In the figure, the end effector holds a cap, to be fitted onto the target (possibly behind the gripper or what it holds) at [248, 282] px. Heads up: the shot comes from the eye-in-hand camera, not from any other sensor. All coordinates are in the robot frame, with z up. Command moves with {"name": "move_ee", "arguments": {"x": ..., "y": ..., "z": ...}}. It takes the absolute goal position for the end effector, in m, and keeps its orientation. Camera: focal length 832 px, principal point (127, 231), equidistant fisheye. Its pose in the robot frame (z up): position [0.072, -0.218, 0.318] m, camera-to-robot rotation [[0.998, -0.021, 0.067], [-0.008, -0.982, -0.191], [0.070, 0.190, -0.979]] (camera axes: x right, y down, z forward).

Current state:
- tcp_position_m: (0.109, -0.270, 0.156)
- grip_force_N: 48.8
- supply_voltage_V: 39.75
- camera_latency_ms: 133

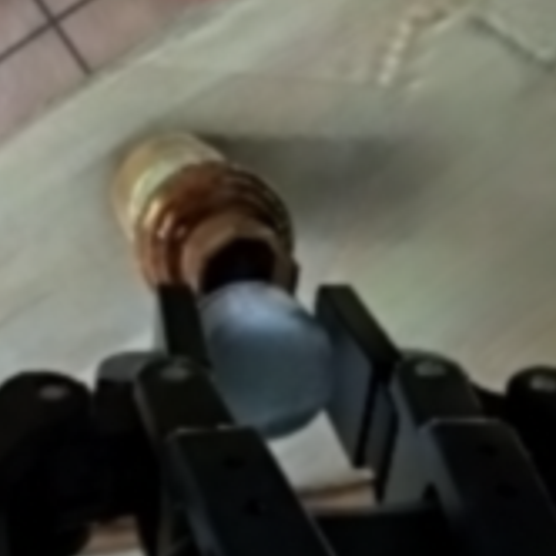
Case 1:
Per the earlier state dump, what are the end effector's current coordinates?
(0.109, -0.270, 0.156)
